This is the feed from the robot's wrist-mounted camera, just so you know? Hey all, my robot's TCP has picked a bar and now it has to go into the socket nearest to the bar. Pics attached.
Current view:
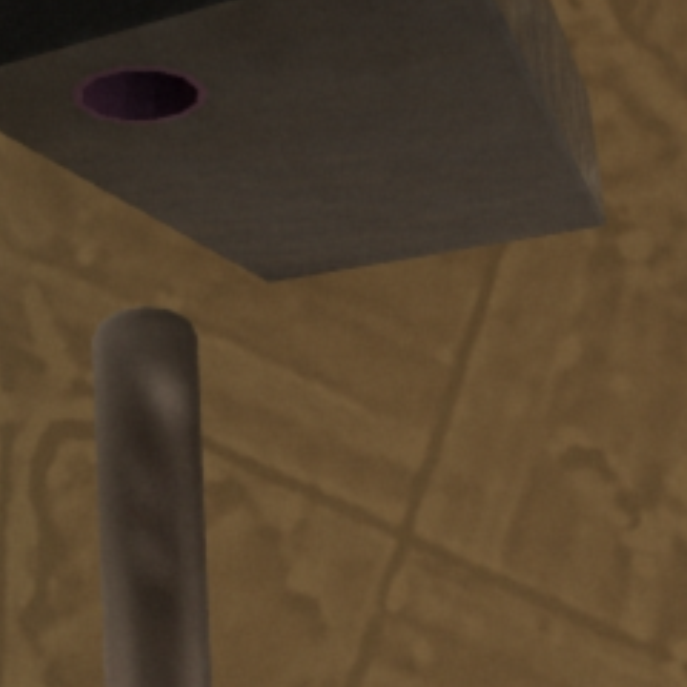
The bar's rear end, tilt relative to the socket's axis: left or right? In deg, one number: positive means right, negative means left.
+1.1
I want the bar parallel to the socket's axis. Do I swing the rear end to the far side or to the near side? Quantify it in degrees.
12.3° to the near side
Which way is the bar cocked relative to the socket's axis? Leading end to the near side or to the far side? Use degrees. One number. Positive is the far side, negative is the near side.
-12.3
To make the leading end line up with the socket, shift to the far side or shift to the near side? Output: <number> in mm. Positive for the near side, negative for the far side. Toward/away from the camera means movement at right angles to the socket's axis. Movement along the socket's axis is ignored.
-2.4
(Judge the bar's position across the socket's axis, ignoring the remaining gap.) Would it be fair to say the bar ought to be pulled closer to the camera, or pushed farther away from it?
pushed
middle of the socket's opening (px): [140, 96]
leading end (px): [142, 306]
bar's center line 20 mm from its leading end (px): [151, 482]
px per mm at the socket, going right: 8.2
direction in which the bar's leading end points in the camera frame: [-0.05, -1.00, 0.03]
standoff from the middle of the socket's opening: 27.0 mm
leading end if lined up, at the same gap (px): [147, 311]
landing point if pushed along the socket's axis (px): [135, 87]
